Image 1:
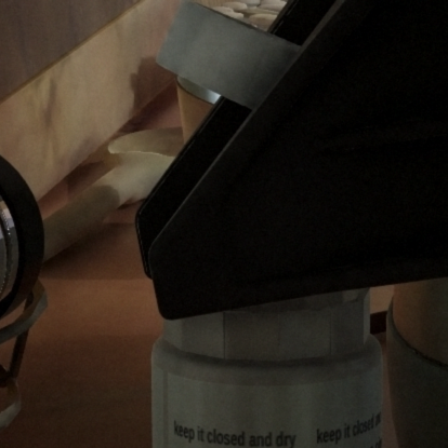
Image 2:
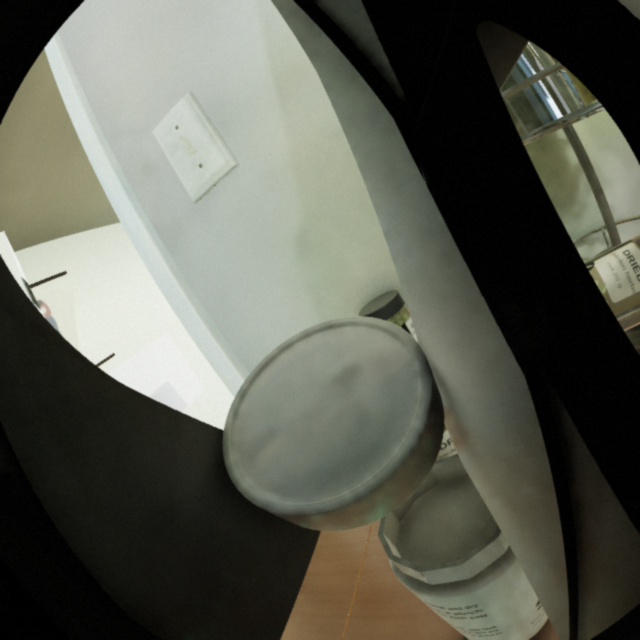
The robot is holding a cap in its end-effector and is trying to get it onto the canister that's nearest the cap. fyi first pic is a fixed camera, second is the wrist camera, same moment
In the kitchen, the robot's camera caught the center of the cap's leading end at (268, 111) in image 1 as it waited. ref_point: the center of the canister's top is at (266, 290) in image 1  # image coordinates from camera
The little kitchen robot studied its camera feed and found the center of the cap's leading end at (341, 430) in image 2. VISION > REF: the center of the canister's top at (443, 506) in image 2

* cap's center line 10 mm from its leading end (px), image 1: (291, 56)
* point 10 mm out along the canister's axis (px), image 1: (266, 234)
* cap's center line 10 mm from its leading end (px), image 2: (318, 405)
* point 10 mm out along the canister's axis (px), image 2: (428, 483)
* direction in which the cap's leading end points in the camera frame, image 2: [0.46, 0.69, 0.56]
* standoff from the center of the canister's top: 0.033 m
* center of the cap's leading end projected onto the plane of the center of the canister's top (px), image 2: (408, 520)
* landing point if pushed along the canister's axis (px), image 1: (268, 302)

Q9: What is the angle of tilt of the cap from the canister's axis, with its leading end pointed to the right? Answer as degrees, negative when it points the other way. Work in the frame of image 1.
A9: -24

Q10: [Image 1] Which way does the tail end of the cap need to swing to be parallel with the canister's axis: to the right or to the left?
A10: left

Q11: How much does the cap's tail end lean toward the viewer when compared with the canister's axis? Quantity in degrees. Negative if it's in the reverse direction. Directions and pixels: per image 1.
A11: -7

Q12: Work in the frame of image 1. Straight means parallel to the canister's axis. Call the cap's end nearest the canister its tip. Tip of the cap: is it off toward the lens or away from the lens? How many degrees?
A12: Toward the lens, 7°

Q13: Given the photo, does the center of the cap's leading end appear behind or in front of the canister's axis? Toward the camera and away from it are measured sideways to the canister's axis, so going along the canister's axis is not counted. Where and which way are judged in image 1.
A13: in front

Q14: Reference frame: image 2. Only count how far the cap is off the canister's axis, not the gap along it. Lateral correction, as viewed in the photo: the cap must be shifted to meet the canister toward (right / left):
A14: Right

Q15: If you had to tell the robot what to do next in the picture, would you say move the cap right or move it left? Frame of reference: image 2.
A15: I'd say move it right.

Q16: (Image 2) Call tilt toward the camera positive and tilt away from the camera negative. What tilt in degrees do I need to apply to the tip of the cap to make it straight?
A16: +25°

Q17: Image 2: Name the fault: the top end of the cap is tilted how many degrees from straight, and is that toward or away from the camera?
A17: 25 degrees toward the camera
